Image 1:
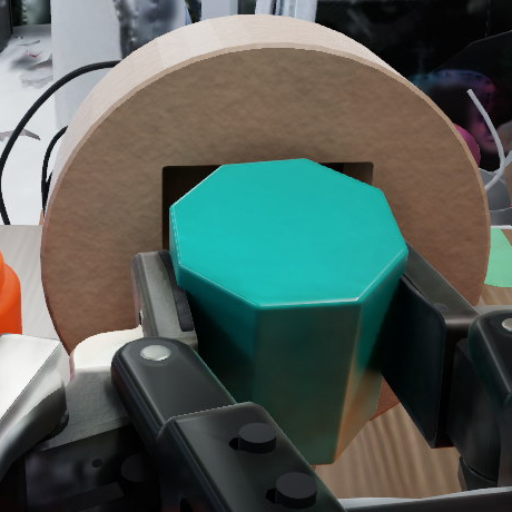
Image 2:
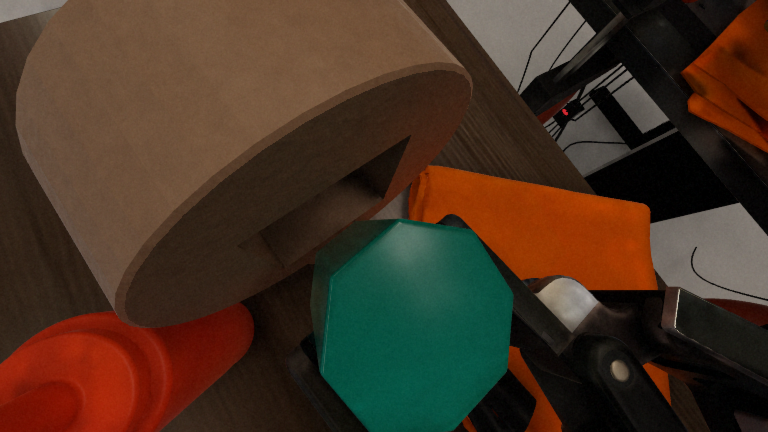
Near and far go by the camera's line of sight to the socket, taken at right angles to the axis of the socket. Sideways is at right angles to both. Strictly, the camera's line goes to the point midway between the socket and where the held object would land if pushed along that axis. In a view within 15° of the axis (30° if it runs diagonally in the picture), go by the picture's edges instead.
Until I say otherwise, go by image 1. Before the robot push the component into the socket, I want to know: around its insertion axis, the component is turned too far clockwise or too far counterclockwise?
Too far counterclockwise

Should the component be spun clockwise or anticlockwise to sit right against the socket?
clockwise

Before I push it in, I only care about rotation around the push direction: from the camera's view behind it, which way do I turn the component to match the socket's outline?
Clockwise

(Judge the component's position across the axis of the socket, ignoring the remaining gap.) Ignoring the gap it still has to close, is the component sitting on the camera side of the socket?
Yes

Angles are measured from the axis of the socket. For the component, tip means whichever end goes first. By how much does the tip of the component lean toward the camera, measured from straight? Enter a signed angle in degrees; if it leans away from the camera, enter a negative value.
17°

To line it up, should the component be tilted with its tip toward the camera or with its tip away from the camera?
Tilt it 17° with its tip away from the camera.
